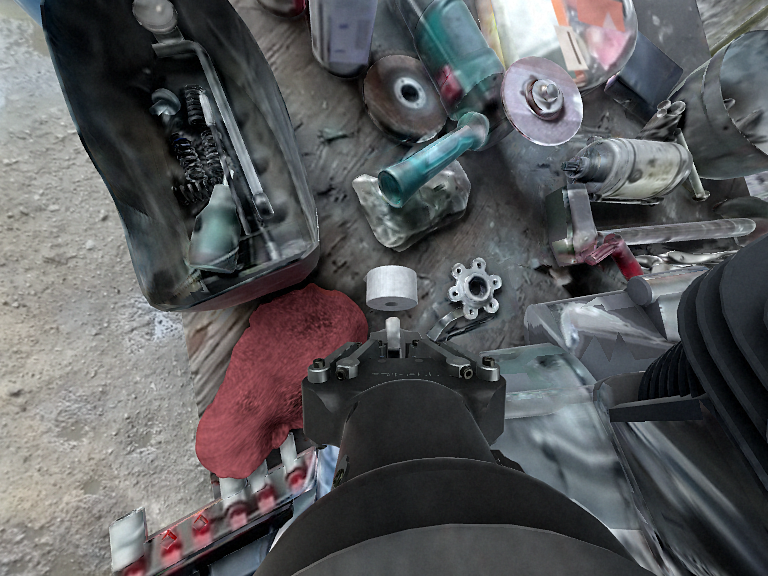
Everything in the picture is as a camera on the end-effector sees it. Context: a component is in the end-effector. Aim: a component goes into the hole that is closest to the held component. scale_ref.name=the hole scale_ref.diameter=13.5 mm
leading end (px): (392, 318)
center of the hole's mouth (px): (391, 304)
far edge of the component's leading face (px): (392, 320)
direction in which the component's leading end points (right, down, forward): [-0.01, -0.91, 0.42]
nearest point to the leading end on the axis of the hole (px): (392, 319)
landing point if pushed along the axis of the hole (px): (392, 303)

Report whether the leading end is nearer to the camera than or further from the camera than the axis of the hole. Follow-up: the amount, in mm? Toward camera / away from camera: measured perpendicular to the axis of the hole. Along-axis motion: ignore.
Unclear from this view: somewhere between 7.0 mm nearer and 7.0 mm further. A closer look or another angle would help.

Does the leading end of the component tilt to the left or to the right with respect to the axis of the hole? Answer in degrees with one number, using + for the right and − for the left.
-0.7
